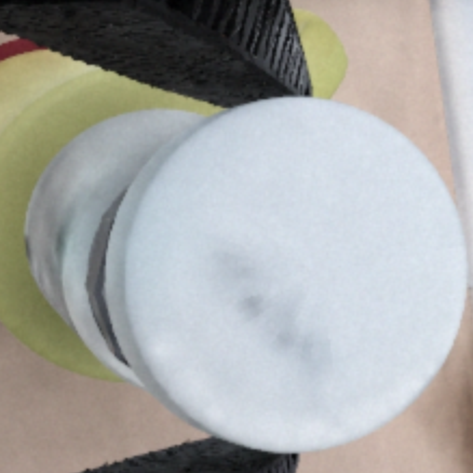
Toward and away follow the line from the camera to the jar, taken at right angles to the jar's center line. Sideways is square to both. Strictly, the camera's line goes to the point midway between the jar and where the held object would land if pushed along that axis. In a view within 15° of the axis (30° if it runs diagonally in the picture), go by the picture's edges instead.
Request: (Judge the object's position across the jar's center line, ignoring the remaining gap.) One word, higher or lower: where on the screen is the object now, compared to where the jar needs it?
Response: higher

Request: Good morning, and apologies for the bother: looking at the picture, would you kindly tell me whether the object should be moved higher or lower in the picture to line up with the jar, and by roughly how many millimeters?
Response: Lower, by 6 mm

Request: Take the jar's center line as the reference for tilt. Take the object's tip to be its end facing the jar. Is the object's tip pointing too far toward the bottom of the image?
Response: Yes

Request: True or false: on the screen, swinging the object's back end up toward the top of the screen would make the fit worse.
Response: True

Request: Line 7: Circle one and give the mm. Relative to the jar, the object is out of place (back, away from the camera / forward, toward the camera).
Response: Forward, toward the camera, 7 mm

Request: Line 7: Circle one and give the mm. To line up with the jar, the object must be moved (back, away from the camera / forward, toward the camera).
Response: Back, away from the camera, 7 mm
